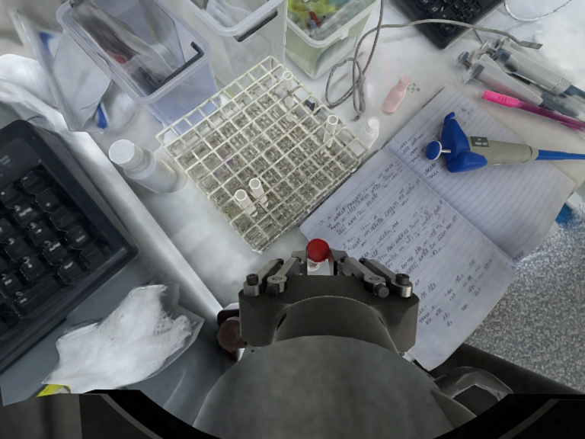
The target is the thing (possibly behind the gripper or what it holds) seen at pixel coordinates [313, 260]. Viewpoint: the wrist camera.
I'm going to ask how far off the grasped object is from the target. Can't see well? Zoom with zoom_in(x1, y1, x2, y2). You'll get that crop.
zoom_in(270, 200, 370, 300)
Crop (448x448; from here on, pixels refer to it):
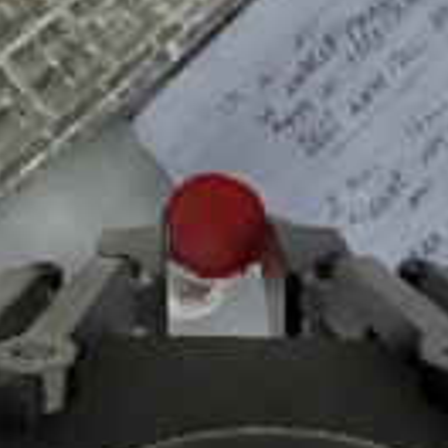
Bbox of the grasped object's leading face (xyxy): [161, 182, 264, 284]
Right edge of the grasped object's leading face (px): [264, 232]
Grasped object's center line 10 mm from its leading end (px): [213, 226]
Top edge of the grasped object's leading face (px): [211, 181]
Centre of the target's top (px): [195, 269]
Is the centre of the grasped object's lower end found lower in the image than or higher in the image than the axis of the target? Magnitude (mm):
7.4 mm higher
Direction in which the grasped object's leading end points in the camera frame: [0.08, 0.26, 0.96]
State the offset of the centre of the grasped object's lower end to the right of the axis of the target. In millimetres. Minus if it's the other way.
1.8
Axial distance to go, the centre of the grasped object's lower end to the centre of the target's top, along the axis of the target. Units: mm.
Unclear when looking along the axis: about 12 to 39 mm. A look from the side would settle it.
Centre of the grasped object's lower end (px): [212, 232]
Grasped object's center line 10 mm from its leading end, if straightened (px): [218, 229]
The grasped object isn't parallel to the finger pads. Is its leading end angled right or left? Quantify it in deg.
1 deg right
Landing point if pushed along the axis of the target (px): [202, 238]
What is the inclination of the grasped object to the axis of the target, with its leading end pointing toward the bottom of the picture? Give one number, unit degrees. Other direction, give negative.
4
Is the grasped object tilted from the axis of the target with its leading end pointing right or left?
Right
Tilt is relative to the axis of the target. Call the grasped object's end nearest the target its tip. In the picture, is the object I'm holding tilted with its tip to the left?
No
